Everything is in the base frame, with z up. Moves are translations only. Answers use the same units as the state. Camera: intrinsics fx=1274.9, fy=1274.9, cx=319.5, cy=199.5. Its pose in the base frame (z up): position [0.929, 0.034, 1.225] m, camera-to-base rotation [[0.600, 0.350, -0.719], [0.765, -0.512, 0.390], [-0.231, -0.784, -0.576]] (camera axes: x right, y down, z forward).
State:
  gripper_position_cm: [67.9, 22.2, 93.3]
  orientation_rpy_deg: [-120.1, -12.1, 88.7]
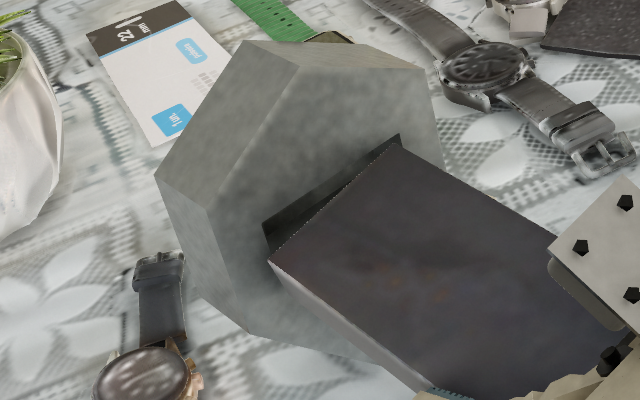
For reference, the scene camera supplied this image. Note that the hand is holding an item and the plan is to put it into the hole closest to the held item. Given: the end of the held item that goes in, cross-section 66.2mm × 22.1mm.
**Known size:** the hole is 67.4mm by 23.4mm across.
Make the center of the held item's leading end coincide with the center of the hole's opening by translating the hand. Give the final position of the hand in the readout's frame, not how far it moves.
[67.3, 22.7, 93.5]
